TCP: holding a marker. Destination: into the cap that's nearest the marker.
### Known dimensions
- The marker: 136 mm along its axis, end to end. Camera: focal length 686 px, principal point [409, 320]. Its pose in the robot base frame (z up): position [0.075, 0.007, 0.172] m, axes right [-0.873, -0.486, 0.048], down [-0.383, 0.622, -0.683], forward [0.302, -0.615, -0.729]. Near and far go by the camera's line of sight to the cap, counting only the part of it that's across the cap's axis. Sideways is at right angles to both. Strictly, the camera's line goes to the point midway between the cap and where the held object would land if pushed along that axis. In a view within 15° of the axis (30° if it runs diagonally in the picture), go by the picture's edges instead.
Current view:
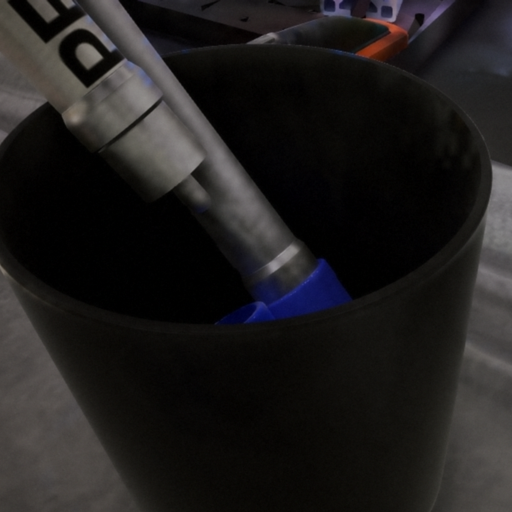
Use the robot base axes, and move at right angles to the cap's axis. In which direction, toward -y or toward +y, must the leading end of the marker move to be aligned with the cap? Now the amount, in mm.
+y, 6.0 mm
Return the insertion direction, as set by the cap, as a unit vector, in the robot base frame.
[-0.64, 0.05, -0.77]
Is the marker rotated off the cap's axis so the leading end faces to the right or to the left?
Right
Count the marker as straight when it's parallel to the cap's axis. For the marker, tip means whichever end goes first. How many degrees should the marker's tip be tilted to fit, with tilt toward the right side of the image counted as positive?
-8°
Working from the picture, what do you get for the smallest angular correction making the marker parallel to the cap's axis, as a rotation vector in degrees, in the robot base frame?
[8, 3, -7]
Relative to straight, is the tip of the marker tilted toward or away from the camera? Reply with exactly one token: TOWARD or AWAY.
AWAY
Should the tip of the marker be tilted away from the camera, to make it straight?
No
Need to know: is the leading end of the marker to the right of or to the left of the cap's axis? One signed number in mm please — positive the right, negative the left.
10.1
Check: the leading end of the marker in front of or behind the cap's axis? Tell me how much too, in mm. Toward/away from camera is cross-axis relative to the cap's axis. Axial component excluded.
In front, 5.3 mm
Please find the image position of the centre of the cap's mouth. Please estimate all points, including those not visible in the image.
[223, 327]
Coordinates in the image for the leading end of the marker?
[207, 209]
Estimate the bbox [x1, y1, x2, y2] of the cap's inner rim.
[190, 304, 256, 352]
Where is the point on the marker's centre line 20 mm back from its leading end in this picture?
[122, 117]
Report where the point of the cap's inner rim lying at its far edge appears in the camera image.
[220, 320]
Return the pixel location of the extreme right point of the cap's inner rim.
[256, 305]
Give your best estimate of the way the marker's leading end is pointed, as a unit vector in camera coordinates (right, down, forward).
[0.55, 0.68, 0.48]
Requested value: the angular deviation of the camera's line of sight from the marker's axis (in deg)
79°
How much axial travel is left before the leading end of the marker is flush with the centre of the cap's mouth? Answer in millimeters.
20.3 mm
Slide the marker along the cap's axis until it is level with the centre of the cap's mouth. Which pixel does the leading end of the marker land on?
[271, 301]
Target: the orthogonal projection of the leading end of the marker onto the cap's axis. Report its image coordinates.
[157, 239]
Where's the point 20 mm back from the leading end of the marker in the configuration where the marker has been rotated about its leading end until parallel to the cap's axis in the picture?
[135, 108]
